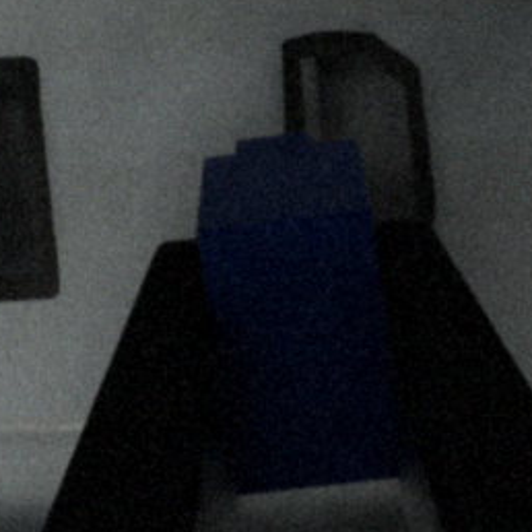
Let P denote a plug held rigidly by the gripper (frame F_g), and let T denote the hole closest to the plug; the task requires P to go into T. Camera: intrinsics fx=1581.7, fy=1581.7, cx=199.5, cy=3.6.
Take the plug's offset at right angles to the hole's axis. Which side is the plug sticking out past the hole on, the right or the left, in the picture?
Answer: left

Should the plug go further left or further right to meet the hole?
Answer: right

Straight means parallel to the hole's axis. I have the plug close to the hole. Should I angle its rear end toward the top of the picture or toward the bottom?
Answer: Top

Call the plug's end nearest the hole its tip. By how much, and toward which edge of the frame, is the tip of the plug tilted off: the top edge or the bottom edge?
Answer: 13° toward the top edge

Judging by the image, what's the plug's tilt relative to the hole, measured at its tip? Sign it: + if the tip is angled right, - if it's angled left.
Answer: -10°

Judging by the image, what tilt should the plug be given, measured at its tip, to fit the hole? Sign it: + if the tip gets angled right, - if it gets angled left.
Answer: 10°

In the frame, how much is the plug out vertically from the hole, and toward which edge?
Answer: 5 mm, toward the bottom edge

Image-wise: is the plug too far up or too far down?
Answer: Too far down
